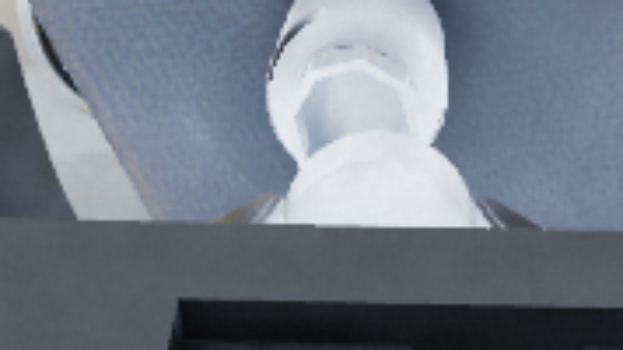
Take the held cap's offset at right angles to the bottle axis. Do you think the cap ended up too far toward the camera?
No
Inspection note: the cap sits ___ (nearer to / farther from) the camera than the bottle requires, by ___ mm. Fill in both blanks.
Farther from, 3.7 mm
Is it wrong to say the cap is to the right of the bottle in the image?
No
